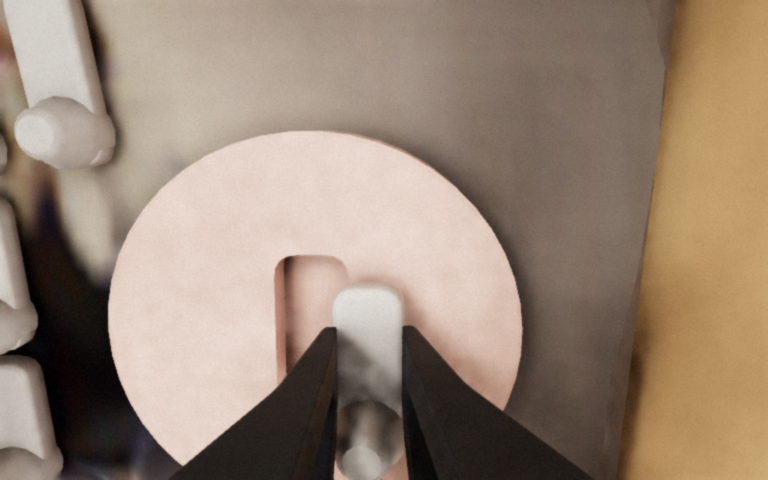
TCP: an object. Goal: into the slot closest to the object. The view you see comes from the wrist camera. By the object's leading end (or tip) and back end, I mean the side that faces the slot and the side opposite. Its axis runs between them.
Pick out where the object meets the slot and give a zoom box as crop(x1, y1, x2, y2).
crop(180, 80, 580, 480)
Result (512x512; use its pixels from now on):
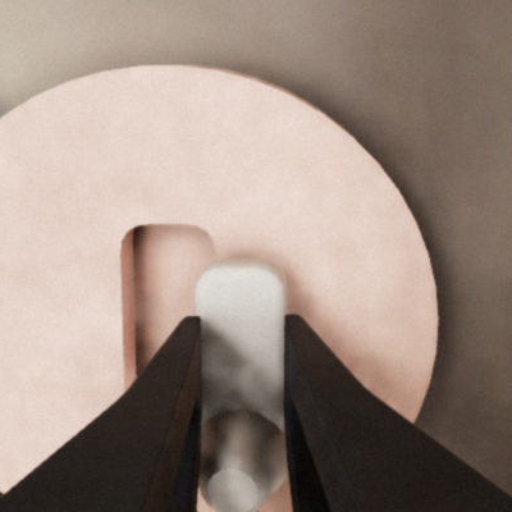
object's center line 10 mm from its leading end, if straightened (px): [243, 395]
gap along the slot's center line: 6 mm

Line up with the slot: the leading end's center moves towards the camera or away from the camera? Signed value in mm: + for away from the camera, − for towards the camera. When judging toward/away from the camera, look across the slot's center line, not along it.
-1

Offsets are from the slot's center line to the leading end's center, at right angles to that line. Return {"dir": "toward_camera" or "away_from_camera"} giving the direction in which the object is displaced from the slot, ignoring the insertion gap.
{"dir": "away_from_camera"}

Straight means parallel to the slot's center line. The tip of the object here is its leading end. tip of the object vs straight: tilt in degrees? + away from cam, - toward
+2°

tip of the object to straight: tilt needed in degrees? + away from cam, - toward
-2°

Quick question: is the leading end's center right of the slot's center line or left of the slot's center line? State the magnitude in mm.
16 mm right

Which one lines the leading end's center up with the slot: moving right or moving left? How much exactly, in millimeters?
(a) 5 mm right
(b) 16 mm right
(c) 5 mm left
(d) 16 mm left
d
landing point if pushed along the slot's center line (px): [246, 355]
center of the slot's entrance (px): [171, 337]
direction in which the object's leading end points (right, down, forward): [0.11, -0.18, 0.98]
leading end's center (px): [245, 369]
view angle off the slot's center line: 27°

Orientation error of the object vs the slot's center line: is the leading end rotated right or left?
right

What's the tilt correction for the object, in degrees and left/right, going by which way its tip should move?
6° left
